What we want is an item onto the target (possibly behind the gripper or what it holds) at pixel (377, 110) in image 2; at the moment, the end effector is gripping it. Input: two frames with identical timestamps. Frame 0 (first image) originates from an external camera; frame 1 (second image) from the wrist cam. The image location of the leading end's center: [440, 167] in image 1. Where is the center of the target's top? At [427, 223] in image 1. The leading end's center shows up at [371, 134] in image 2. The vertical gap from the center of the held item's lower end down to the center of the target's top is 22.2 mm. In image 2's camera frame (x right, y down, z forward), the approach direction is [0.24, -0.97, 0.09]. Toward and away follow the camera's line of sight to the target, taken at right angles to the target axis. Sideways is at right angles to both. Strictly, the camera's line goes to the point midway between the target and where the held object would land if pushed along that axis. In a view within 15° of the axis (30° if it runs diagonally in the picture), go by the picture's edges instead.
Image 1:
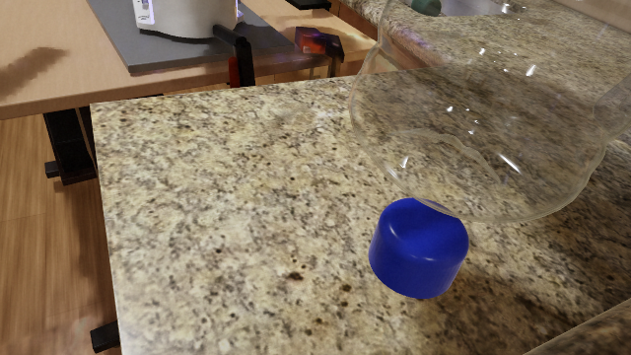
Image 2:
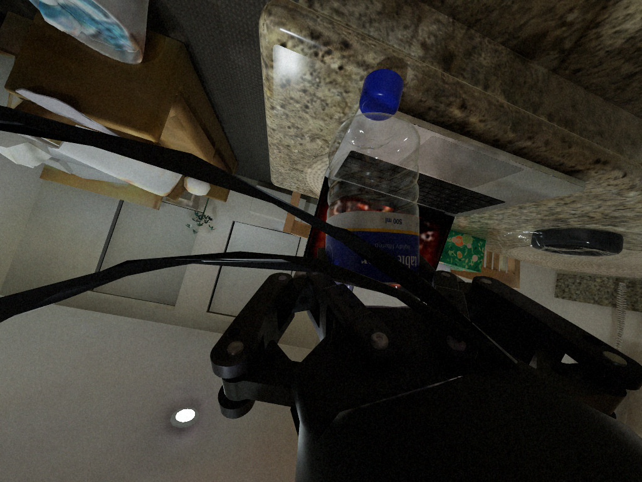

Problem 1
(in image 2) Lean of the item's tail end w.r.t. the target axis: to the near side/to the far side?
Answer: Far side
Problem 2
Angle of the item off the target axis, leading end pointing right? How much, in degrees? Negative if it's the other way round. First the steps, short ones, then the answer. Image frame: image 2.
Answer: Leading end at [371, 134]
50 mm back along its center line: [369, 199]
If it were straight, that would be at [356, 196]
The difference has a component of 14.0 px right
At about 1.37 px/mm, that's 14.0 / 1.37 = 10.2 mm
Its tail end leans asin(10.2 / 50) = 12° that way, so its leading end points left
Answer: -12
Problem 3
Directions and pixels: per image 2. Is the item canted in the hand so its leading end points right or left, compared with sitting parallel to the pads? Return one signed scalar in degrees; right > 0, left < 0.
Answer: 1
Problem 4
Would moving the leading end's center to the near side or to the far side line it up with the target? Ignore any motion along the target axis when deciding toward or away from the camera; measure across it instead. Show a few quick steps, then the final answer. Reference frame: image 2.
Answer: Image 2: leading end at [371, 134], target at [377, 110]
Image 1: leading end at [440, 167], target at [427, 223]
Let g be the gap along the axis, d the offset away from image 2's camera, and s the offset to the right in image 2
s ≈ -0.2 mm
In image 2 it looks 15.6 mm out along the axis: 0.78 g + 0.62 d = 15.6
In image 1 it looks -2.9 mm across the axis (right is positive): 0.94 d + 0.34 s = -2.9
Solving: g = 22.4 mm, d = -3.0 mm
Answer: Far side
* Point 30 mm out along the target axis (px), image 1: [458, 151]
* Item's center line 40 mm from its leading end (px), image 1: [515, 36]
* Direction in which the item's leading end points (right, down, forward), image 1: [-0.30, 0.79, 0.53]
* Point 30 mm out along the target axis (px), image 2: [368, 145]
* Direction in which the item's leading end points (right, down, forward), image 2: [0.04, -1.00, 0.08]
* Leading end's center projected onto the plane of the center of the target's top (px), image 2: [377, 107]
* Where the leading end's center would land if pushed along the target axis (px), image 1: [419, 218]
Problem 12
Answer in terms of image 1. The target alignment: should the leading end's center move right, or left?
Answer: Right
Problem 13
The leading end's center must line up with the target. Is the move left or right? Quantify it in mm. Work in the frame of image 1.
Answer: Right, 2.9 mm
